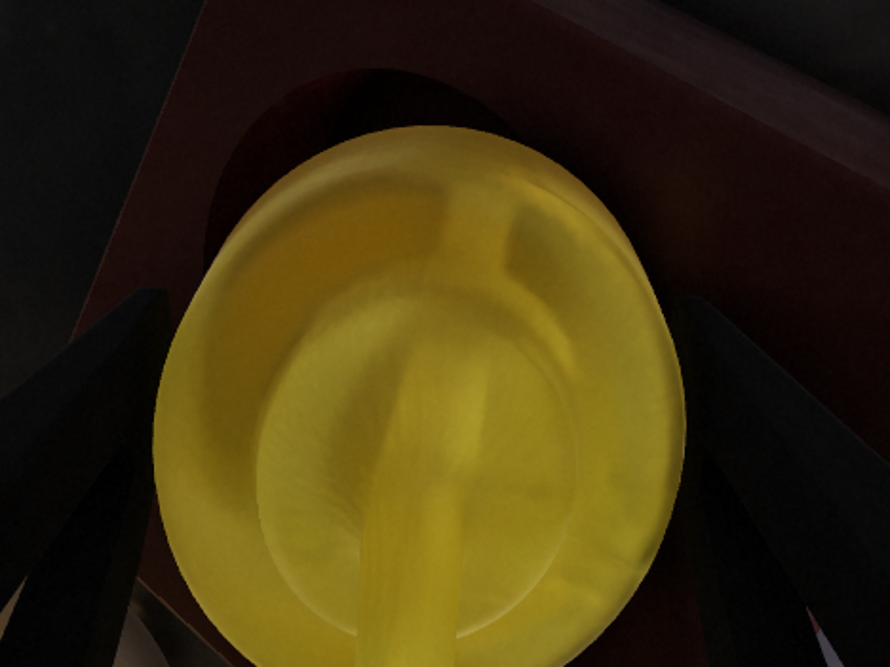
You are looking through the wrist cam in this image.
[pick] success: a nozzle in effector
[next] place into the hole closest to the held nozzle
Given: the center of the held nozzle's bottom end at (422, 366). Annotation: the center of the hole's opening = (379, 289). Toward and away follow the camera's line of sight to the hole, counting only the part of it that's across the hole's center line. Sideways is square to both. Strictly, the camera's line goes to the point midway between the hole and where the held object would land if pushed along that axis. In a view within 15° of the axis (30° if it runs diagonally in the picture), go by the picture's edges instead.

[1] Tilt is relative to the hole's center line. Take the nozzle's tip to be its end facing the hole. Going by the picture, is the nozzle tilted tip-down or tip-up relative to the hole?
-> tip-up
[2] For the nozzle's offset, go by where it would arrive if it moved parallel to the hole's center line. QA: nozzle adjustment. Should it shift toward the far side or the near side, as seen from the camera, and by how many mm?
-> Far side, 6.5 mm
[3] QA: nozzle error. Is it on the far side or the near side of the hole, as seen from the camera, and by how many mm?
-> Near side, 6.5 mm
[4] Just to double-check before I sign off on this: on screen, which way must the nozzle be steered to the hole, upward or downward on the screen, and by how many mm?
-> Upward, 10.2 mm
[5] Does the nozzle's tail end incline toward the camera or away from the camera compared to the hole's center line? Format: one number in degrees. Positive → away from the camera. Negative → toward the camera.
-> -16
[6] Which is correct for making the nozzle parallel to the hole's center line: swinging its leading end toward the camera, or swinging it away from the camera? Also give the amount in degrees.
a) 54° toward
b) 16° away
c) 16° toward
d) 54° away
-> c
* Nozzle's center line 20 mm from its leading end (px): (417, 470)
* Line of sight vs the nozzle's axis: 26°
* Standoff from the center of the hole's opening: 12.6 mm
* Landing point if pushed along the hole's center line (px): (462, 322)
